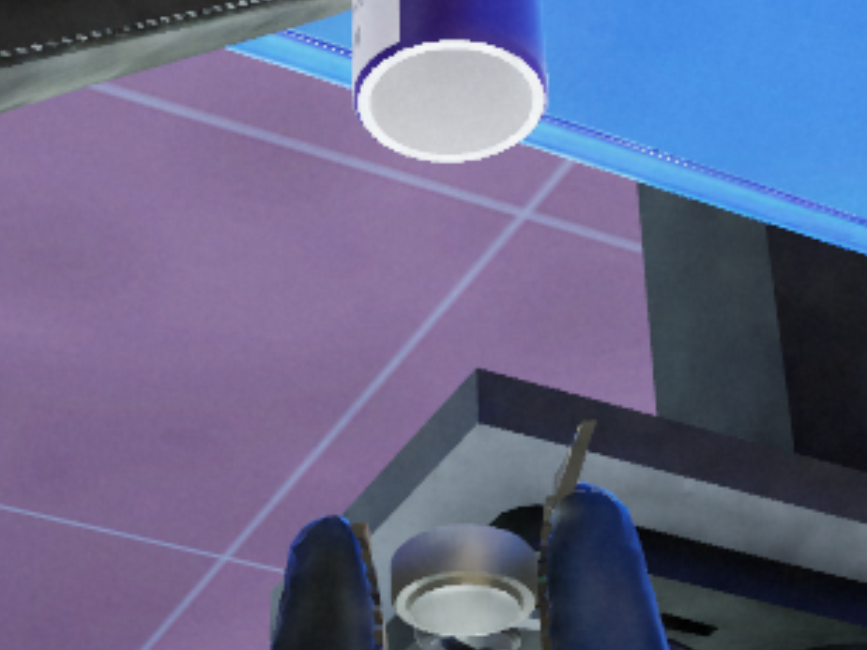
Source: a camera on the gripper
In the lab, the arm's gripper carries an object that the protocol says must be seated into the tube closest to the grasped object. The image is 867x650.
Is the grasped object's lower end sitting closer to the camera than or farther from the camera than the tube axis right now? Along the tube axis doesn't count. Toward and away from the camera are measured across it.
Farther
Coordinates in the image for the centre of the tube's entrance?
[451, 101]
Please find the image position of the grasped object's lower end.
[464, 558]
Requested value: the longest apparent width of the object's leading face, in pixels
147 px
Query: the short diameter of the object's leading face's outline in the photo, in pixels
71 px
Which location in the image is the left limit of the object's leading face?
[390, 560]
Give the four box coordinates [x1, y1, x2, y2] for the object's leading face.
[391, 522, 537, 592]
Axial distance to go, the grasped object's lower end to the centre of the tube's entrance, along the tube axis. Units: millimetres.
30 mm
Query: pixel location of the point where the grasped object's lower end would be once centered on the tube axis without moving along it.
[459, 501]
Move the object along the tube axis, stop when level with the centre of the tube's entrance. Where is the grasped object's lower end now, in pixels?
[456, 164]
